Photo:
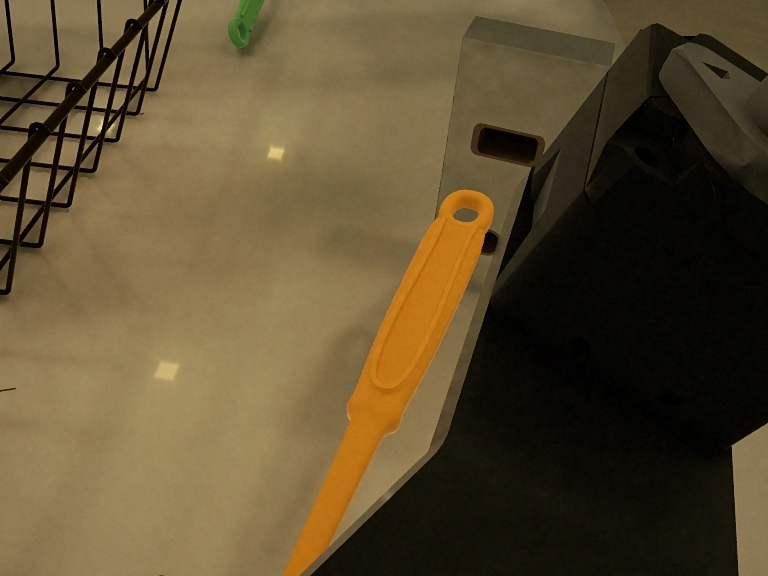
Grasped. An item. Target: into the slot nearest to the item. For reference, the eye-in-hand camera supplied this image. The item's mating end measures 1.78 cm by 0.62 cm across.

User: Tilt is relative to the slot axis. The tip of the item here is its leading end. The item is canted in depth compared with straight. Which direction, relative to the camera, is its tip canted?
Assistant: Toward the camera
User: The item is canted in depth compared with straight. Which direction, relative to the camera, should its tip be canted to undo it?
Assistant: Away from the camera
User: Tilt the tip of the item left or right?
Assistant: Left
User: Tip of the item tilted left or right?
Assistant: Right
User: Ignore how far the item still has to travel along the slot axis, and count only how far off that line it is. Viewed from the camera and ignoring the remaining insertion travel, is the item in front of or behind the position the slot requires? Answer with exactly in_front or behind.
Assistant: behind
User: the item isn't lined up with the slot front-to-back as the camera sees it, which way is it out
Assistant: back, away from the camera
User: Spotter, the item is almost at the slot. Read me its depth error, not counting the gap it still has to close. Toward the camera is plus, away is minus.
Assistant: -1.6 mm
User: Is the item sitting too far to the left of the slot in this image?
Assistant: Yes
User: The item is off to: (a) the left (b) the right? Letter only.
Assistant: a
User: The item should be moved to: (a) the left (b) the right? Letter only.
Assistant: b
